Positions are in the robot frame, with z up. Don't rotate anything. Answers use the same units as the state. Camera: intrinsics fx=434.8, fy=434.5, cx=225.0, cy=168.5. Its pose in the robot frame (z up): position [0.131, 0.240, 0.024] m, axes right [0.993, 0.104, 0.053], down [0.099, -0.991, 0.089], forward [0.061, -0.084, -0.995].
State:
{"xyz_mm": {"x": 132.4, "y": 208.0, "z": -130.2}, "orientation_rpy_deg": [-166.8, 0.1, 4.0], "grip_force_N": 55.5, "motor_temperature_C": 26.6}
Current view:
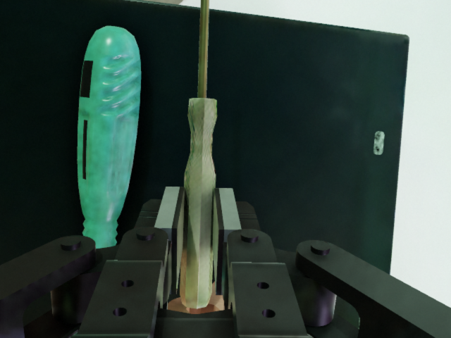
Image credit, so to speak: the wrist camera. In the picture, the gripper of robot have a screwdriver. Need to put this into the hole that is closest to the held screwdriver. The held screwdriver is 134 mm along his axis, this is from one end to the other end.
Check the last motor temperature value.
26.6 C
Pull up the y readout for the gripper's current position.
208.0
